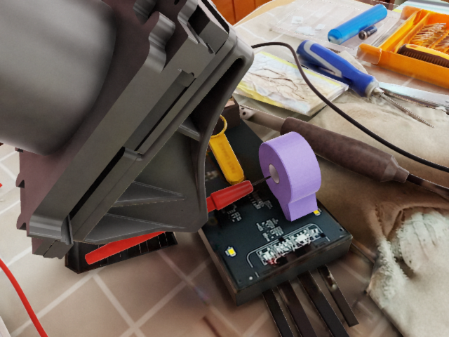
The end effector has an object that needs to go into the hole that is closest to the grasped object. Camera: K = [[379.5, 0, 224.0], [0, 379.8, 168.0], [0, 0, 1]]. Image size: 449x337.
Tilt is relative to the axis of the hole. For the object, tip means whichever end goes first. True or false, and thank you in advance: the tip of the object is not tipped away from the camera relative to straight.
True
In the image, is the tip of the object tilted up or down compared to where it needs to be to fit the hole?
up
